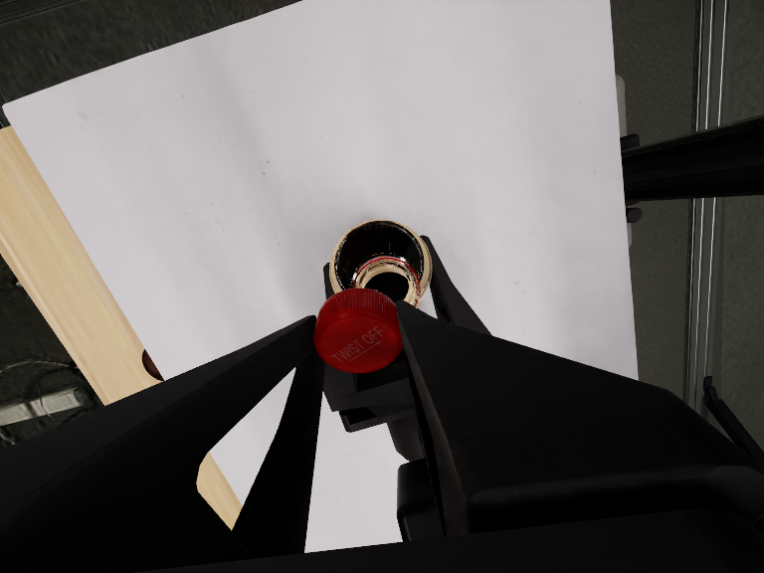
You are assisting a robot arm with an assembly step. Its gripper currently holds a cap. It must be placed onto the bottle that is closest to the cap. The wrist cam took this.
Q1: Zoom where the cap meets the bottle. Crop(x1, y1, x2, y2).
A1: crop(260, 220, 440, 400)
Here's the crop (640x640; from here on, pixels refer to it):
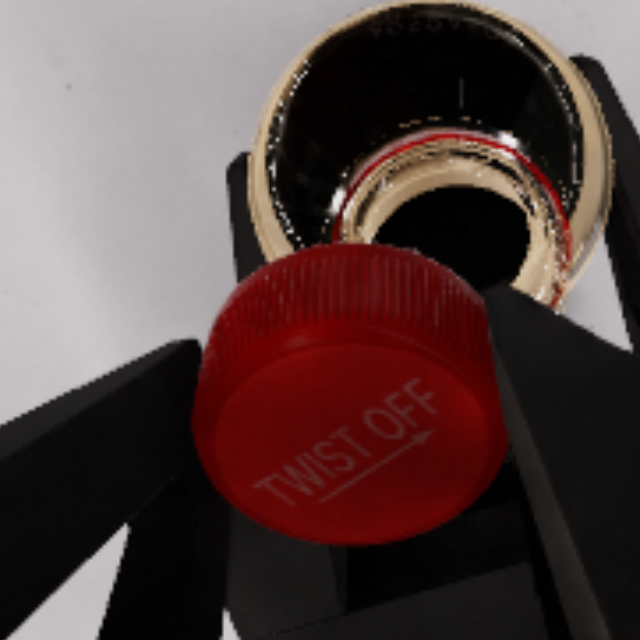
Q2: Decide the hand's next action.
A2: Tilt the cap's rear end 19 degrees toward the camera, pivoting on its leading end. Shift the cap 11.9 mm right and 3.7 mm toward the camera. Then guide it straight on.
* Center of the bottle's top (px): (459, 280)
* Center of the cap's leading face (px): (355, 360)
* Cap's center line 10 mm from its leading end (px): (353, 430)
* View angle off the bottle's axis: 18 degrees
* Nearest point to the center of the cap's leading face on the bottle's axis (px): (468, 314)
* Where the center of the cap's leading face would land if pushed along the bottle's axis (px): (357, 321)
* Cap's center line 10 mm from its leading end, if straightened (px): (353, 400)
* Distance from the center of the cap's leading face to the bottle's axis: 12.5 mm
